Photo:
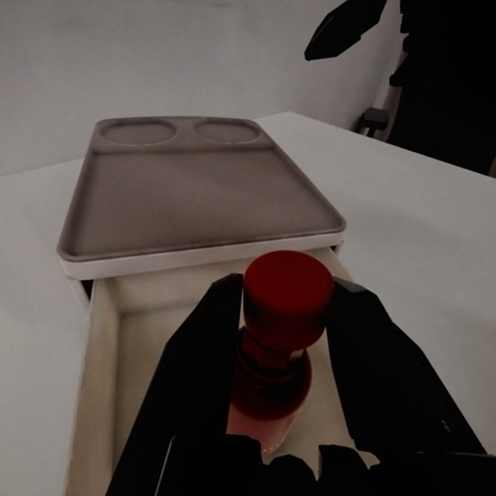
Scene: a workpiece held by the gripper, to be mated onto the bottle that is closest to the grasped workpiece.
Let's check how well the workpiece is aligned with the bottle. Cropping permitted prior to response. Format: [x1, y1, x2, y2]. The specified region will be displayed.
[230, 240, 380, 390]
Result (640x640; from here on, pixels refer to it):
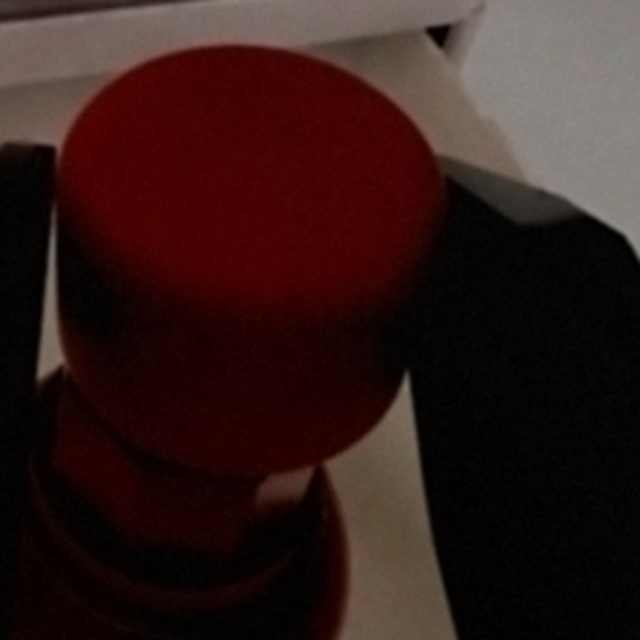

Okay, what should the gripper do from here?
Swing the workpiece's top 5° right, pivoting on its lower end. Move the workpiece 1.6 mm left and 1.9 mm to the near side. Then slide it straight on.
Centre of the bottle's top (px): [201, 352]
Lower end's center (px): [230, 318]
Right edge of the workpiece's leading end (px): [406, 364]
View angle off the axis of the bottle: 36°
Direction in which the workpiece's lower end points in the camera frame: [0.00, 0.77, 0.64]
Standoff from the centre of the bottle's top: 3.4 mm
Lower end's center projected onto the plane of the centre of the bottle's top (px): [223, 341]
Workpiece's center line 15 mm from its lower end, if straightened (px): [262, 205]
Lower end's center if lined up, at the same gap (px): [207, 330]
